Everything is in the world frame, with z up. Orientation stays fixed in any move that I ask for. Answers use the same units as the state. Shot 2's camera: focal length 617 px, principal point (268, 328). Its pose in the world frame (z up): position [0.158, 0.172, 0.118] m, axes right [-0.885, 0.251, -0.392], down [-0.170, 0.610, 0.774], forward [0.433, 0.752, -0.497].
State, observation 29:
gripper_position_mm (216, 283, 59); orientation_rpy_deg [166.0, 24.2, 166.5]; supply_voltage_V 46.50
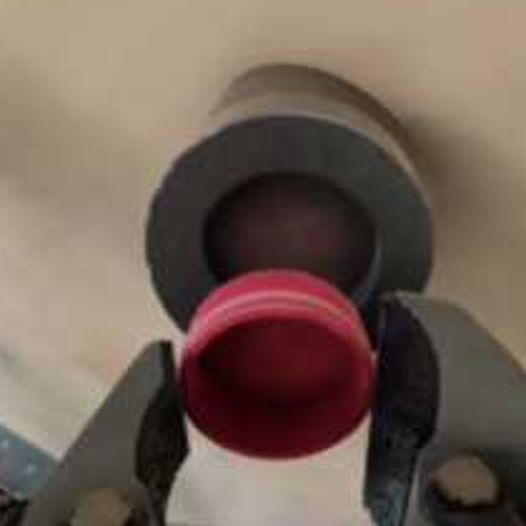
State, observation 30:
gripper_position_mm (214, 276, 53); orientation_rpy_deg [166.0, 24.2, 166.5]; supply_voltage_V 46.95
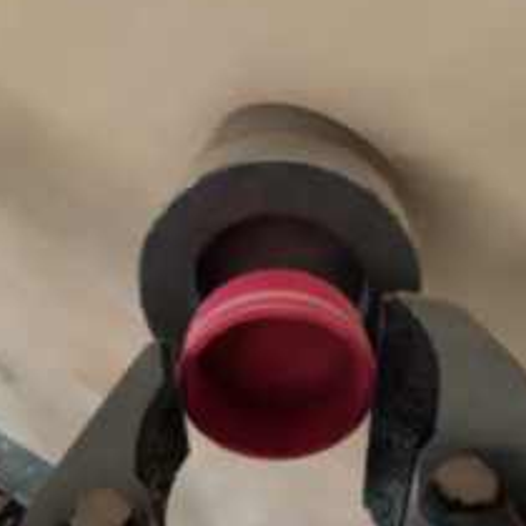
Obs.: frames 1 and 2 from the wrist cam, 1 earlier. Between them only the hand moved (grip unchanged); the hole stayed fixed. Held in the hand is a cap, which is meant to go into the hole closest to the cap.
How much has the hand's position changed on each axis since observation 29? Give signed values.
(-2, -7, -6)

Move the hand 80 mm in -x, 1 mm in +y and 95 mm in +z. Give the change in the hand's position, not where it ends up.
(-80, 1, 95)

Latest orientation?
[166.0, 24.2, 166.5]

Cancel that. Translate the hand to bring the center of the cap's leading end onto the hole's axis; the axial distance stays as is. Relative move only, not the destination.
(-1, -7, -3)
